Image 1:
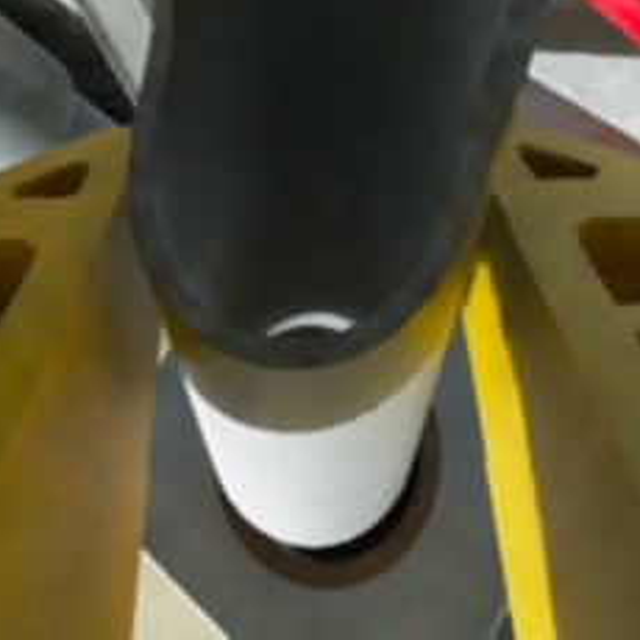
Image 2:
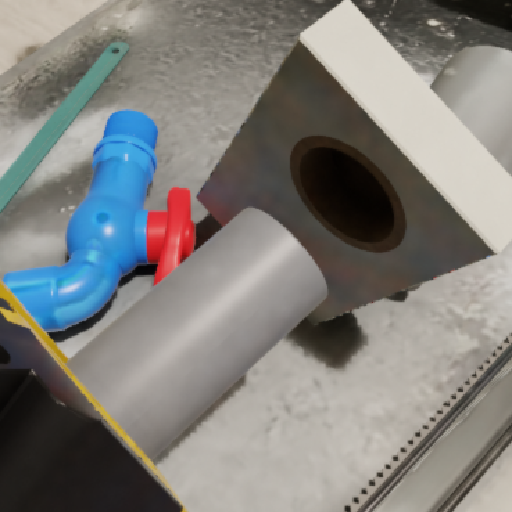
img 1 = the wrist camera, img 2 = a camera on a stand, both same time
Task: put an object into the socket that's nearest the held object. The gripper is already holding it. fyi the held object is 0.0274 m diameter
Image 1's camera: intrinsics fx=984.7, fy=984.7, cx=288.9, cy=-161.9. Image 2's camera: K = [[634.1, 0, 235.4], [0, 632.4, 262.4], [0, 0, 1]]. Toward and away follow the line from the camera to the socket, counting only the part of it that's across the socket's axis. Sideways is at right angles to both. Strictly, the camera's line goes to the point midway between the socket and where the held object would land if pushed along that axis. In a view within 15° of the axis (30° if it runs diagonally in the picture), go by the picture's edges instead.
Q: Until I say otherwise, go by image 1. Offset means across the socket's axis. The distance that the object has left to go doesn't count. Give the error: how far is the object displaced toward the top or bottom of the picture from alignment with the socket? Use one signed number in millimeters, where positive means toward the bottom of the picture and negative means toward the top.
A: -0.9 mm
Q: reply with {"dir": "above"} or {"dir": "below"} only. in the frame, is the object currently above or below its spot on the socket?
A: {"dir": "above"}
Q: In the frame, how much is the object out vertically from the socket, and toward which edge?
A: 0.9 mm, toward the top edge
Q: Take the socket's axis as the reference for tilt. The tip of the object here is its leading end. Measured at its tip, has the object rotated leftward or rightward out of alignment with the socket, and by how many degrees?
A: Leftward, 7°
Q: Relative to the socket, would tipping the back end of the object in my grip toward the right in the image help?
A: No
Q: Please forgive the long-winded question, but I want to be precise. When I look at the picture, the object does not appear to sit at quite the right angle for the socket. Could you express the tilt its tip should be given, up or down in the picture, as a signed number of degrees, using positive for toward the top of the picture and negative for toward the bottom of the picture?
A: +7°
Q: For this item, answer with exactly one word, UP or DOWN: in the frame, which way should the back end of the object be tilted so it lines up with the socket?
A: DOWN
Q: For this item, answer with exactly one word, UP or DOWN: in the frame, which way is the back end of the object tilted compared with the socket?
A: UP
